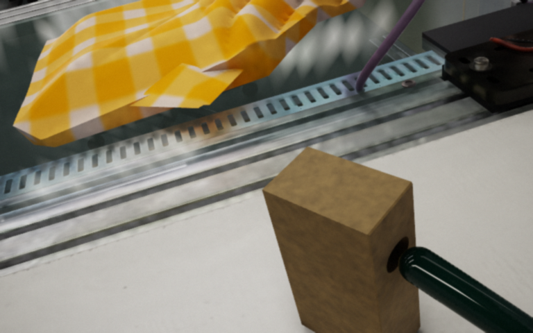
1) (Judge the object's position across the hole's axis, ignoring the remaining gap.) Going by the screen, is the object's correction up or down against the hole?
The correction is down on the screen.
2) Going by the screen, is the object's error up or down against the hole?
The error is up on the screen.
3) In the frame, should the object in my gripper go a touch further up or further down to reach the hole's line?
down
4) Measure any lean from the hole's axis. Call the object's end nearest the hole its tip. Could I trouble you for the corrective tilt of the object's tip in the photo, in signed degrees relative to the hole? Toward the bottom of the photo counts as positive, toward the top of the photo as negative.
+10.2°
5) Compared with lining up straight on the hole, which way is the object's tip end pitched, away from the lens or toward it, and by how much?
Toward the lens, 4.1°
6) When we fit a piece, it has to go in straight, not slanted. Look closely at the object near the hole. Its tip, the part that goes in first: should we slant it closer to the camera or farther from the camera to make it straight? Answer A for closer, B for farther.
B
